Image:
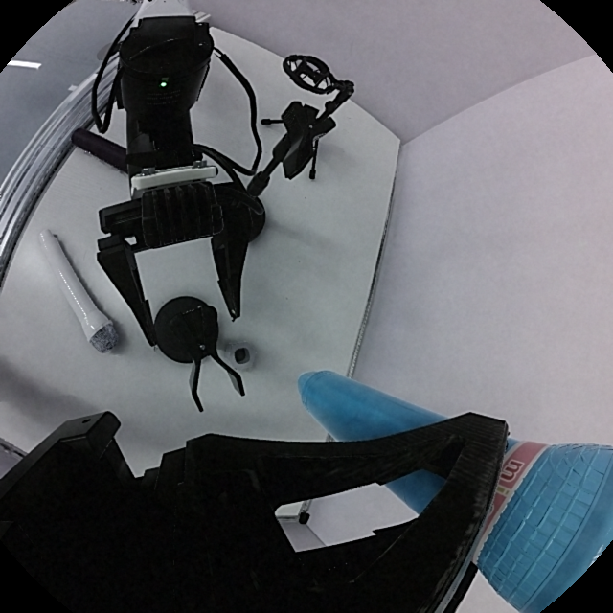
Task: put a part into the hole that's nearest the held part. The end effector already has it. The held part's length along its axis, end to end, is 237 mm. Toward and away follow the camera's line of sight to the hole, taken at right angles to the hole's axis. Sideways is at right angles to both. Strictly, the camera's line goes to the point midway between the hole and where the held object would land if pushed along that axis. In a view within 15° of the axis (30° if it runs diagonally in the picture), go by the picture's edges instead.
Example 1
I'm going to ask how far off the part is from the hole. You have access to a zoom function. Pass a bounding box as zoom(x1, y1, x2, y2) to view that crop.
zoom(170, 270, 370, 470)
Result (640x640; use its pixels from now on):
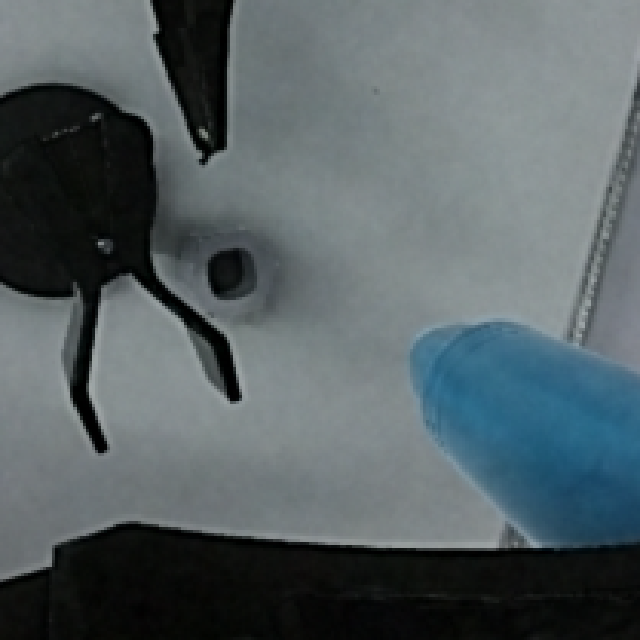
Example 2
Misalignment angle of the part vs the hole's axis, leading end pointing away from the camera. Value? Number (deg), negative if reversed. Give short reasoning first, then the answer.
If it were straight, the part would be seen about 31° from end-on
It's seen about 23° from end-on
Its tail end leans 31 - 23 = 8° closer to the camera, so its leading end points farther from the camera
So: 8
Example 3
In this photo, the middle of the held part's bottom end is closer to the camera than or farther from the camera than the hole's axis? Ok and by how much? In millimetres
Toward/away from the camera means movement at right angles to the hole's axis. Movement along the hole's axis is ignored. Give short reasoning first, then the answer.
Leading end at [439, 356], hole at [232, 274]
Gap along the axis ≈ 239.2 mm
Pushed straight in, it lands at [212, 259]
Its miss has a component of 23.9 px closer to the camera
Scale that way ≈ 1.9 px/mm
Offset = 23.9 / 1.9 = 12.6 mm
So: 12.6 mm closer
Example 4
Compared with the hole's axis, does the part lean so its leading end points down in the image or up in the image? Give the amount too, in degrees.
5 deg up
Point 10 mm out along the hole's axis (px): [237, 276]
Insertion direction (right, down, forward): [-0.48, 0.05, 0.88]
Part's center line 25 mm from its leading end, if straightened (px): [493, 378]
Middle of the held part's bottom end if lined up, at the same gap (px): [474, 382]
